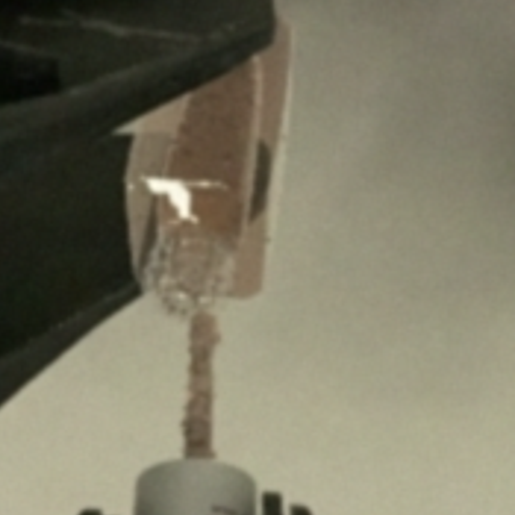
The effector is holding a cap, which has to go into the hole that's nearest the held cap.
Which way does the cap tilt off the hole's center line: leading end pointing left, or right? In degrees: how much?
Left, 6°
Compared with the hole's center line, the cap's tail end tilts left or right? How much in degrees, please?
Right, 6°
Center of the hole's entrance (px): (183, 302)
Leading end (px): (204, 314)
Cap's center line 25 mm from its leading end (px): (197, 484)
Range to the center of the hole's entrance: 14.0 cm
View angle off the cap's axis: 55°
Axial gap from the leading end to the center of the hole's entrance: 1.3 mm
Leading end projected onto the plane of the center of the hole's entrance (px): (206, 306)
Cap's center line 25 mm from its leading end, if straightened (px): (175, 482)
